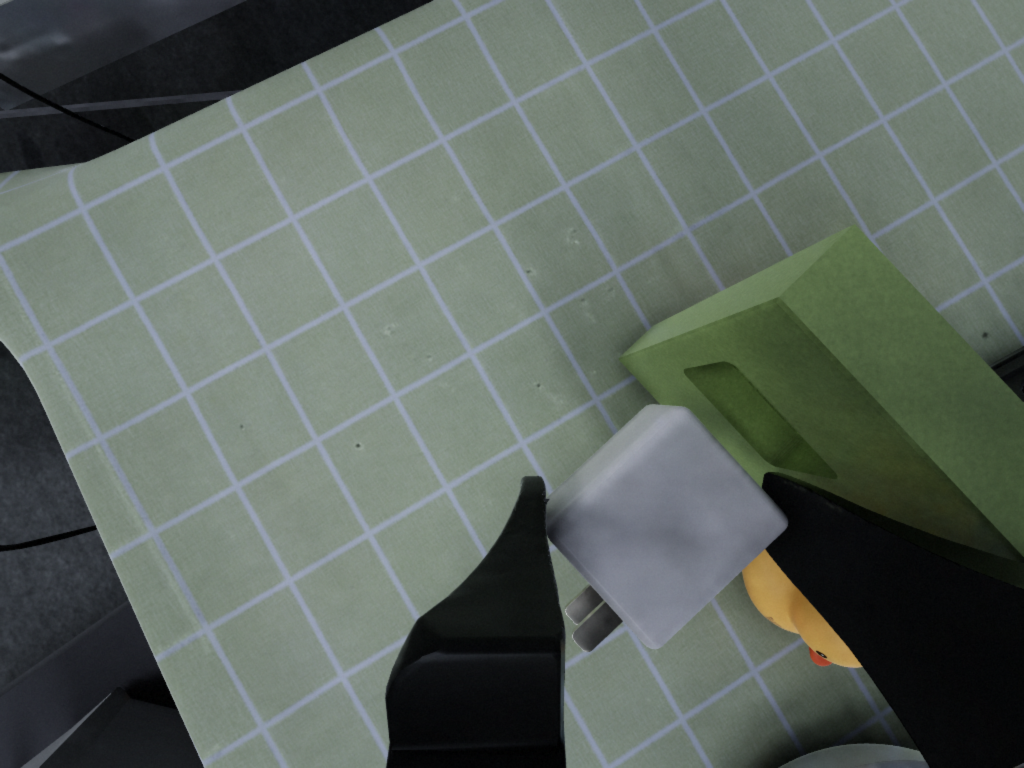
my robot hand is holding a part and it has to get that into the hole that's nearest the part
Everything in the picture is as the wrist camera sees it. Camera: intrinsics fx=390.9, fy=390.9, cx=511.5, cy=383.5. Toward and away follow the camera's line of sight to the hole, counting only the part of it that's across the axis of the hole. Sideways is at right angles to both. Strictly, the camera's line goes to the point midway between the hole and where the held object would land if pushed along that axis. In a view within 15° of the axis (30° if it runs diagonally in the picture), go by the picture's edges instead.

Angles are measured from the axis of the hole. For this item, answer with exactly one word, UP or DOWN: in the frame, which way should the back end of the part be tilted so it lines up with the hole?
DOWN
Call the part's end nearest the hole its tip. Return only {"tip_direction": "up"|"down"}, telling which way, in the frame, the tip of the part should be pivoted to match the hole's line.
{"tip_direction": "up"}
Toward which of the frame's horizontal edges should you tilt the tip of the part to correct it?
Toward the top edge
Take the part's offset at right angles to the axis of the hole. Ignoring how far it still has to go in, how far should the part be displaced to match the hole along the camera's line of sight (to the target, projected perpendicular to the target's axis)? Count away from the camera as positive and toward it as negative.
+4.1 mm
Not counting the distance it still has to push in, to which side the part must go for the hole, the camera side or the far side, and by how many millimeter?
To the far side, 4.1 mm.
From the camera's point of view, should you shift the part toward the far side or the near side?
The far side
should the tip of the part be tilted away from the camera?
yes
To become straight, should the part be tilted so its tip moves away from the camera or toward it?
It should be tilted so its tip moves away from the camera.
